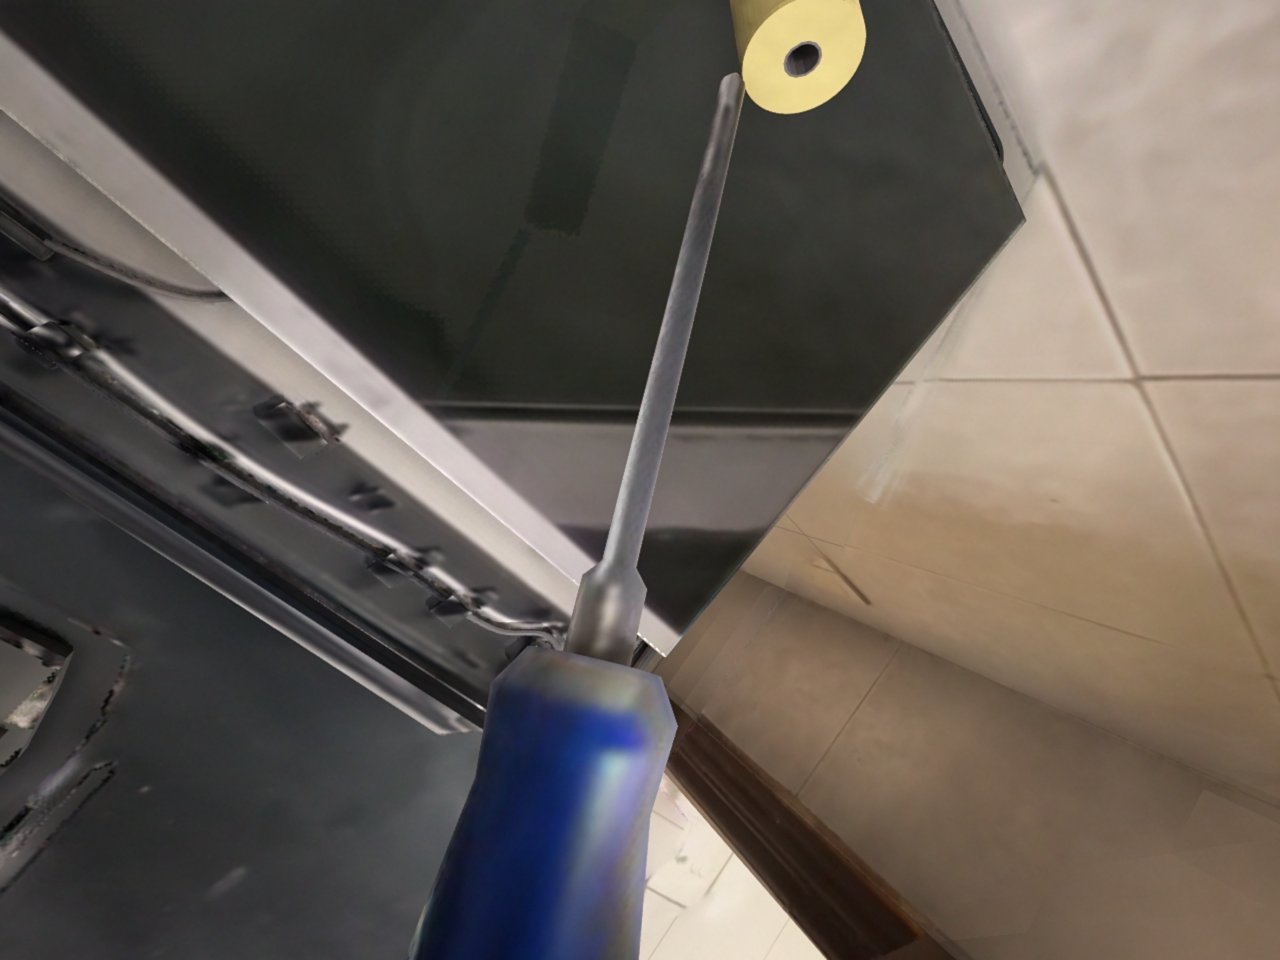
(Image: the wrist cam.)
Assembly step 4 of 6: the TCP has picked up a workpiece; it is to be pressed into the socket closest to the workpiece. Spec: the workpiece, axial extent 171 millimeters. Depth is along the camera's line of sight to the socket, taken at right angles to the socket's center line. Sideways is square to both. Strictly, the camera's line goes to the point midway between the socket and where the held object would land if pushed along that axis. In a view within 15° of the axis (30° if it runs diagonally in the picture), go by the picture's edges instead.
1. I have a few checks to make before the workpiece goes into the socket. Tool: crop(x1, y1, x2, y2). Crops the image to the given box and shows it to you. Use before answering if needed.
crop(600, 0, 880, 280)
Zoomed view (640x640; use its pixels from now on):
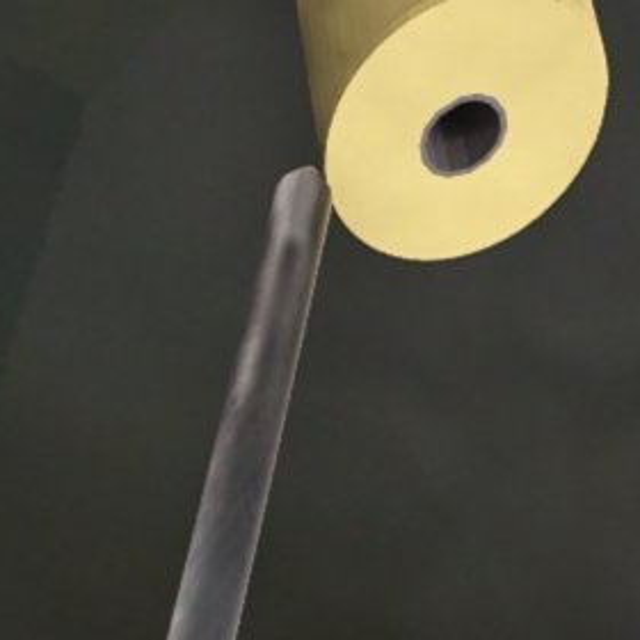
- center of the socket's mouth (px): [462, 136]
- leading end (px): [310, 166]
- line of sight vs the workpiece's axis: 36 deg
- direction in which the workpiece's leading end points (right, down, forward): [0.20, -0.92, 0.34]
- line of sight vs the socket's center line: 39 deg
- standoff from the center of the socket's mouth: 0.8 mm
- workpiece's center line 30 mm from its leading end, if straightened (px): [366, 540]
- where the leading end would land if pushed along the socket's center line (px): [309, 157]
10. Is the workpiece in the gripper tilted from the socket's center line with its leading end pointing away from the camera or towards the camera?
away
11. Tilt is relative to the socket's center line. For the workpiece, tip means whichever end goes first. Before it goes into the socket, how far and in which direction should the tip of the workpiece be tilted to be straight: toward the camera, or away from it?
6° toward the camera
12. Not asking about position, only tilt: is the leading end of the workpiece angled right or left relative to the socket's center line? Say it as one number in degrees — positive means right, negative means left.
14
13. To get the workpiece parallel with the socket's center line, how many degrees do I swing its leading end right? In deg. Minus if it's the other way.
-14
